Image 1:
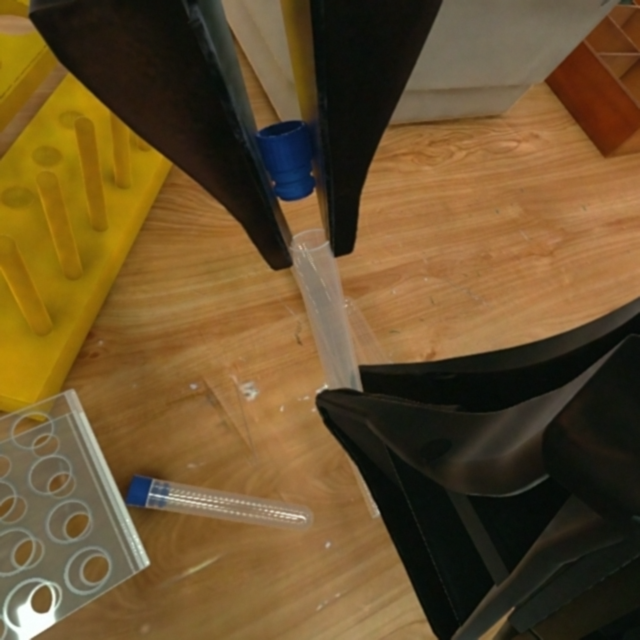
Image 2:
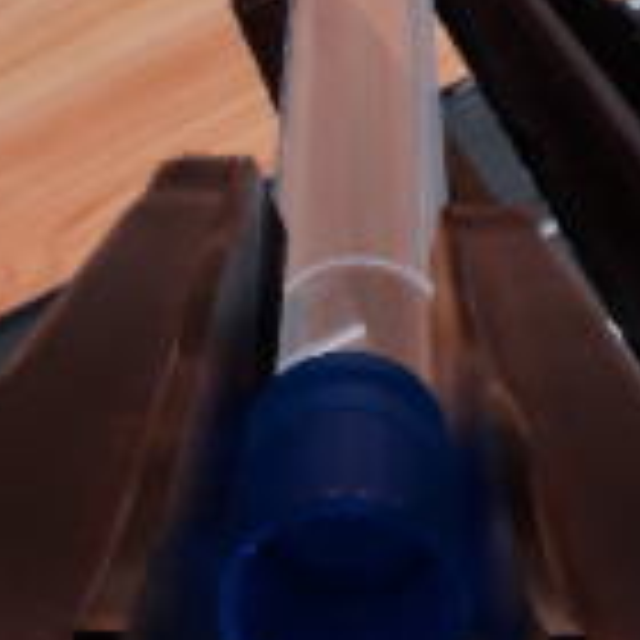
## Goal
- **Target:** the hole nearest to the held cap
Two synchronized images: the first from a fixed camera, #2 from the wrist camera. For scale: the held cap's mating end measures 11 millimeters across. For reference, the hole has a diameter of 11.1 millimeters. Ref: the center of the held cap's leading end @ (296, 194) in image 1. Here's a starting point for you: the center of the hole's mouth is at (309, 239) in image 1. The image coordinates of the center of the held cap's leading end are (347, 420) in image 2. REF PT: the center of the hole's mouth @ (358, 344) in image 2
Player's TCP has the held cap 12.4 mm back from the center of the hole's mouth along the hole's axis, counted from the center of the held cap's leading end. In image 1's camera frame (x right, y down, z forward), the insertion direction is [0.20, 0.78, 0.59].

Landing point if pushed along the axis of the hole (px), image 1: (306, 236)
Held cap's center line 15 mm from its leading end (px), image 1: (282, 135)
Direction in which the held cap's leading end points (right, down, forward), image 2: [0.03, -0.41, 0.91]
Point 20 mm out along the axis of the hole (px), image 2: (356, 542)
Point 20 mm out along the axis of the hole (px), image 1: (292, 168)
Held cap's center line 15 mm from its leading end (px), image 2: (343, 586)
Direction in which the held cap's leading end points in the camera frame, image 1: [0.20, 0.78, 0.59]

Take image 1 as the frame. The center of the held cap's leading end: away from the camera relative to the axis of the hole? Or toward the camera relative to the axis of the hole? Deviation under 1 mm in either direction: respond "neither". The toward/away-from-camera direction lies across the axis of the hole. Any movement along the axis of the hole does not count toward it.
Away
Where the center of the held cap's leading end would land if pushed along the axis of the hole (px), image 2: (349, 306)

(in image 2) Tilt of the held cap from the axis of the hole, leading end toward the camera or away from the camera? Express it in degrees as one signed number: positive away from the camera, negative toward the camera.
0

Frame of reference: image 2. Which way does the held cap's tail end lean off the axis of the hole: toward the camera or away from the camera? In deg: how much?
0°
